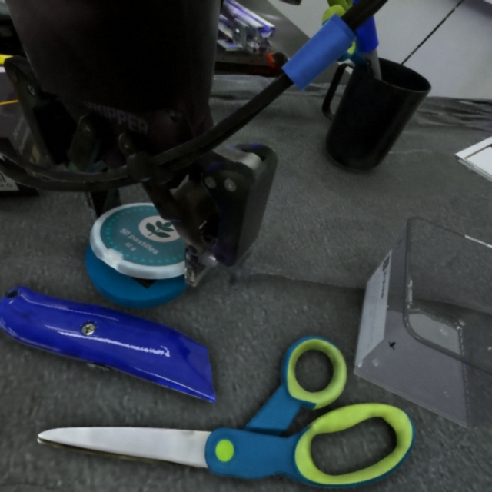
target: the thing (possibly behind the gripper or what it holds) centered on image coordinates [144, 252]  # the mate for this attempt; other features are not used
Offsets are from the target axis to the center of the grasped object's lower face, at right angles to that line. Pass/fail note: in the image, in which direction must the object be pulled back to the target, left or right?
Left
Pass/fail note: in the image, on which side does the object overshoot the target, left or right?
Right
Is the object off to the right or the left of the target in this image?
The right
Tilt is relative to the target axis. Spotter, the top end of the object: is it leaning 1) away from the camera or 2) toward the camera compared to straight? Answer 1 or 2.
1
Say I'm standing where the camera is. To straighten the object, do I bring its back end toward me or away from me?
Toward
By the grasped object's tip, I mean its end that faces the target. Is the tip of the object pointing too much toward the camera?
Yes
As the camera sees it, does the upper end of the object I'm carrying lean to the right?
Yes
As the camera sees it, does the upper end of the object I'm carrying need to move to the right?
No
